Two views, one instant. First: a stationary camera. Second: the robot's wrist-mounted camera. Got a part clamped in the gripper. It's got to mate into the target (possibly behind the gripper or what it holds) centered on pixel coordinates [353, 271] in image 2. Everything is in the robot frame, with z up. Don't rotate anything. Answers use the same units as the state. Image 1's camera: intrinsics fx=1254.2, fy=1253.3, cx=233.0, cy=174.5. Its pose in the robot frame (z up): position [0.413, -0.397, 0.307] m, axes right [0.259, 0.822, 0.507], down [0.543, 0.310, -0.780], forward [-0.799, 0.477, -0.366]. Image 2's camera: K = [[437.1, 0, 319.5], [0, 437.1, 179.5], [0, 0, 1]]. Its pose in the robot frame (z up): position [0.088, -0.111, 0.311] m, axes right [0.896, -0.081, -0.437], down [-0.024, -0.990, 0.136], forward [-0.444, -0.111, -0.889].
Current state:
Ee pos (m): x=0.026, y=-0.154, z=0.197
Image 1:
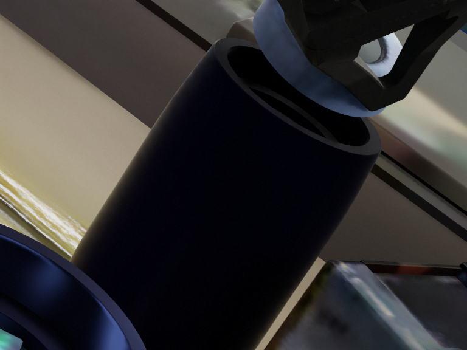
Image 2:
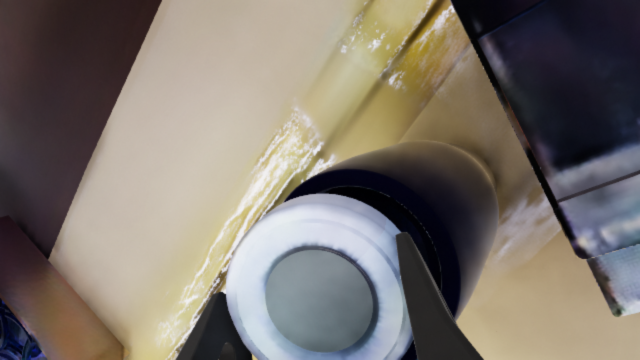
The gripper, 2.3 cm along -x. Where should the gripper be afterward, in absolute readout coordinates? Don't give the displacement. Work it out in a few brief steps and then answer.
Now at x=0.026, y=-0.154, z=0.197
Move by x=-0.023, y=0.000, z=0.000
x: 0.026 - 0.023 = 0.003
y: -0.154 + 0.000 = -0.154
z: 0.197 + 0.000 = 0.197
Answer: x=0.003, y=-0.154, z=0.197
